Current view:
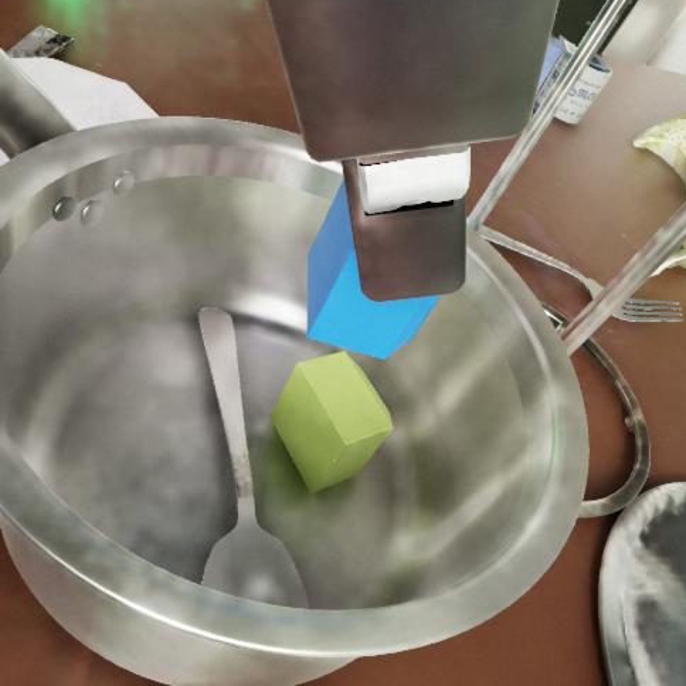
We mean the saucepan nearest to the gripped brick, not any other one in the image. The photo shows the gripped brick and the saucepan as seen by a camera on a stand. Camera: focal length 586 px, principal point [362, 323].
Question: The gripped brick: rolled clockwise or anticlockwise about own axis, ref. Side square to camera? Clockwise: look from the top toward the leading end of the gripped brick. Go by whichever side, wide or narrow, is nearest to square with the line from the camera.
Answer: Anticlockwise
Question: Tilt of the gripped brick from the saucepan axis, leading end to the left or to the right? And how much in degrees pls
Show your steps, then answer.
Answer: Leading end at [347, 306]
10 mm back along its center line: [364, 275]
If it were straight, that would be at [362, 277]
The difference has a component of 0.6 px to the right
At about 4.24 px/mm, that's 0.6 / 4.24 = 0.1 mm
Its top leans asin(0.1 / 10) = 1° that way, so its leading end points to the left
So: 1° left
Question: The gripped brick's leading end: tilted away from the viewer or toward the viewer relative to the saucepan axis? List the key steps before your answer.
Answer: If it were straight, the gripped brick would be seen about 49° from end-on
It's seen about 55° from end-on
Its top leans 55 - 49 = 6° away from the viewer, so its leading end points toward the viewer
So: Toward
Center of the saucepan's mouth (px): [311, 302]
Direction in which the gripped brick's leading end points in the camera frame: [-0.41, 0.70, 0.58]
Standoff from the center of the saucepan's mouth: 2.3 mm
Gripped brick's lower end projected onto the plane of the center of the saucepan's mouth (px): [343, 312]
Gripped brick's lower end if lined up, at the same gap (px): [314, 296]
